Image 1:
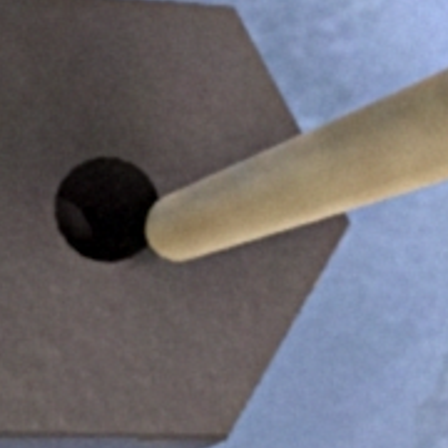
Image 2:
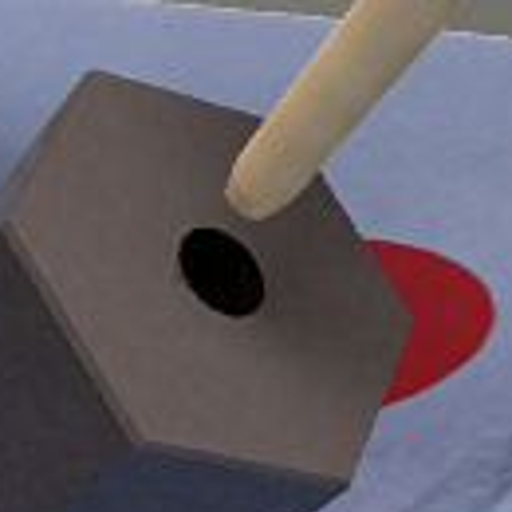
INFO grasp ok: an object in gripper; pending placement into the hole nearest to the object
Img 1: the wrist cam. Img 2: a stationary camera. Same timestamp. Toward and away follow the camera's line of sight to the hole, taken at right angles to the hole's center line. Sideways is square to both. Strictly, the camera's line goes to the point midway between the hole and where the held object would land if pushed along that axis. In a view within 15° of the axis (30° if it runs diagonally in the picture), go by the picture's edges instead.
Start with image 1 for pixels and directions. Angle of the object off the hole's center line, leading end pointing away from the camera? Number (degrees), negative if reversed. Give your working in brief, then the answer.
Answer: If it were straight, the object would be seen about 26° from end-on
It's seen about 21° from end-on
Its rear end leans 26 - 21 = 5° nearer to the camera, so its leading end points further from the camera
Answer: 5
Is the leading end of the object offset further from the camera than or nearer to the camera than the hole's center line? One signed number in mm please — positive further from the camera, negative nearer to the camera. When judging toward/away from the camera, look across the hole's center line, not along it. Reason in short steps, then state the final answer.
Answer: Image 1: leading end at [170, 230], hole at [107, 209]
Image 2: leading end at [247, 200], hole at [222, 272]
Let g be the gap along the axis, d the offset away from image 1's camera, and s the offset downward in image 1
s ≈ 2.9 mm
In image 1 it looks 2.4 mm out along the axis: 0.42 g + 0.91 d - 0.01 s = 2.4
In image 2 it looks 3.4 mm out along the axis: 0.82 g - 0.4 d - 0.41 s = 3.4
Solving: g = 5.6 mm, d = 0.1 mm
Answer: 0.1
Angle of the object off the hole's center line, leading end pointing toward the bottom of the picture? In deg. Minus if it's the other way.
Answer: -3
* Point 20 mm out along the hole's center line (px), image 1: [247, 130]
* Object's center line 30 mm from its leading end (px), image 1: [372, 153]
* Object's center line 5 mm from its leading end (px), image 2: [306, 128]
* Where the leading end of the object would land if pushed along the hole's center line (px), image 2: [183, 264]
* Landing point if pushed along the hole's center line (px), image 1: [132, 250]
